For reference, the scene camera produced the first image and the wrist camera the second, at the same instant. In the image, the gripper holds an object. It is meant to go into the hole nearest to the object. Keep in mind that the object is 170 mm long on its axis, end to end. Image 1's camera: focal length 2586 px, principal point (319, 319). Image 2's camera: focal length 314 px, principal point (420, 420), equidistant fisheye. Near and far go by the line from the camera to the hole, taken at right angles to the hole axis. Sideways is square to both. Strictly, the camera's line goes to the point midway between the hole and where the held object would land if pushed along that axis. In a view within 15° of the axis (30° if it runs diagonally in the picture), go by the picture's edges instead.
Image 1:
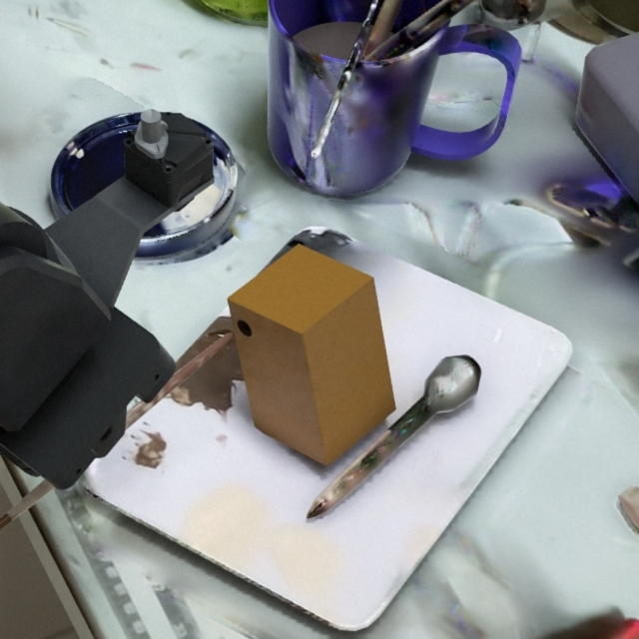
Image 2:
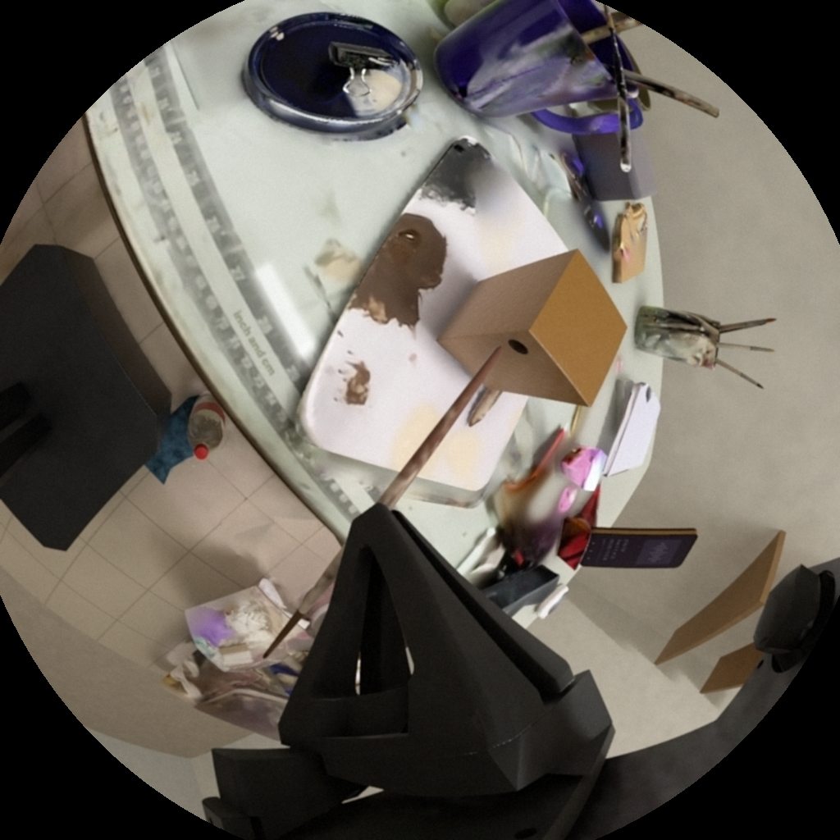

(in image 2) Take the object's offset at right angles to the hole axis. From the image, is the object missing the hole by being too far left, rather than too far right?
Yes

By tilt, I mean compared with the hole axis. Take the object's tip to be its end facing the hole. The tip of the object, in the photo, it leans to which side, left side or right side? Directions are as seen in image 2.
right

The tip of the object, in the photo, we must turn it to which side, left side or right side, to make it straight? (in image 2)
left

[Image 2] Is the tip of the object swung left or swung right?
It's swung right.

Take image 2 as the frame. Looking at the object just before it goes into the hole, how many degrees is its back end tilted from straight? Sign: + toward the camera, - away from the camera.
-2.4°

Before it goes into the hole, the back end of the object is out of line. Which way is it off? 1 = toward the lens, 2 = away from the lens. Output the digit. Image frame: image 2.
2
